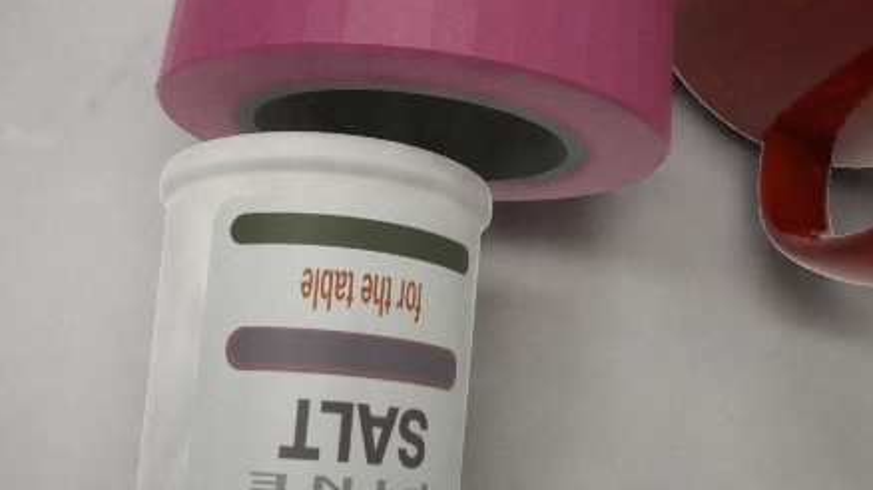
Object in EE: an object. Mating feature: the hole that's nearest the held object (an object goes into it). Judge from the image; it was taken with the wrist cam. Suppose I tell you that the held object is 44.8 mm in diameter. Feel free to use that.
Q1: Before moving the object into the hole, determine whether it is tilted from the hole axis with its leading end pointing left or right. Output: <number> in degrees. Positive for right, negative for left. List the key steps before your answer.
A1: Leading end at (329, 185)
30 mm back along its center line: (305, 416)
If it were straight, that would be at (295, 416)
The difference has a component of 10.6 px right
At about 7.97 px/mm, that's 10.6 / 7.97 = 1.3 mm
Its rear end leans asin(1.3 / 30) = 2° that way, so its leading end points left
Final answer: -2

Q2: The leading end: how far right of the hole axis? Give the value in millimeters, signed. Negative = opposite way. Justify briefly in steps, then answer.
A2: Leading end at (329, 185), hole at (409, 141)
Gap along the axis ≈ 8.8 mm
Pushed straight in, it lands at (338, 123)
Its miss has a component of 72.6 px left
Scale that way ≈ 6.99 px/mm
Offset = 72.6 / 6.99 = 10.4 mm
Final answer: -10.4

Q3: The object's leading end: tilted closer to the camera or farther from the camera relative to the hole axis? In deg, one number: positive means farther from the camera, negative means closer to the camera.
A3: 5

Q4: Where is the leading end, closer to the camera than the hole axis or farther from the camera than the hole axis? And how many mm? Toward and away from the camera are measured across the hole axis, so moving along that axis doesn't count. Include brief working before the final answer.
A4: Leading end at (329, 185), hole at (409, 141)
Gap along the axis ≈ 8.8 mm
Pushed straight in, it lands at (338, 123)
Its miss has a component of 8.6 px closer to the camera
Scale that way ≈ 1.88 px/mm
Offset = 8.6 / 1.88 = 4.6 mm
Final answer: closer, 4.6 mm

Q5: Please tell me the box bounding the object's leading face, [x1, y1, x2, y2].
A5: [164, 126, 491, 228]

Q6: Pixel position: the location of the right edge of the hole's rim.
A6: (563, 161)

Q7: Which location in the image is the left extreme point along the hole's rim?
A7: (253, 121)
